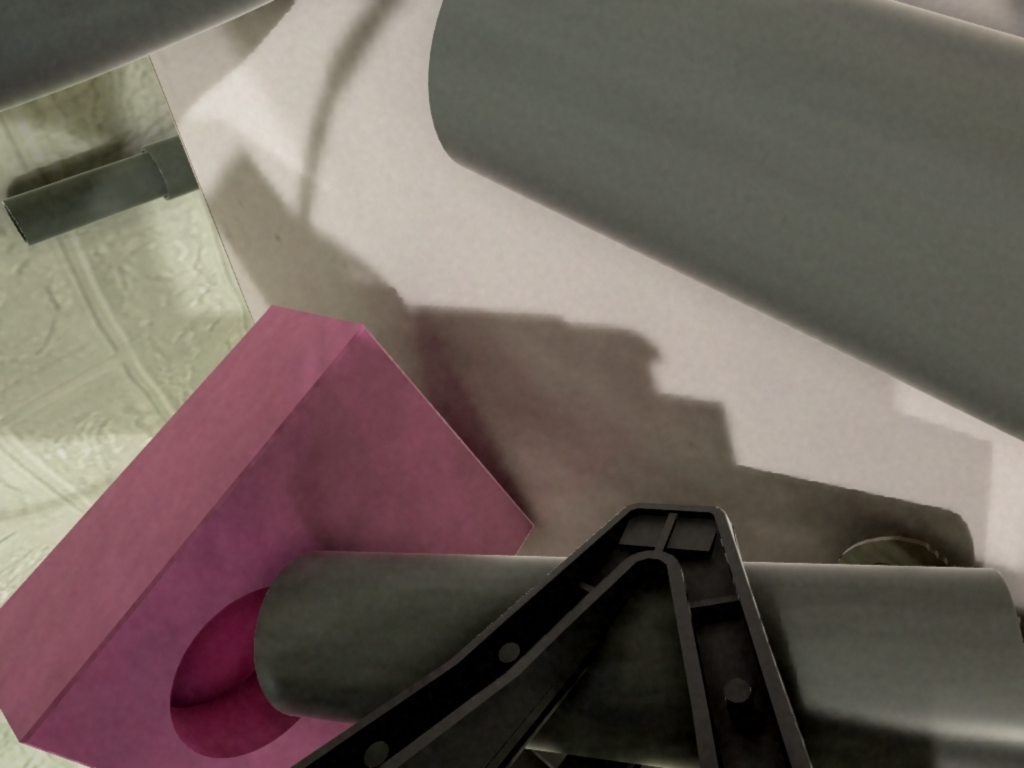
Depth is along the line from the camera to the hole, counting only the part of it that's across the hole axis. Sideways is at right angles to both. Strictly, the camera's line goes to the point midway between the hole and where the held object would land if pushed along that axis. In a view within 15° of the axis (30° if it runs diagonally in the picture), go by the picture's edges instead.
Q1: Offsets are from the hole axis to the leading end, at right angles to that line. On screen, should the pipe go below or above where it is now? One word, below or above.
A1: below
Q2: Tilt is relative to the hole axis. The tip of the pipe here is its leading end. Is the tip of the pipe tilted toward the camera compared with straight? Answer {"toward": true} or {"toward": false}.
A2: {"toward": true}
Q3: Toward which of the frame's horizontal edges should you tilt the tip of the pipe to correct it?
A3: Toward the top edge
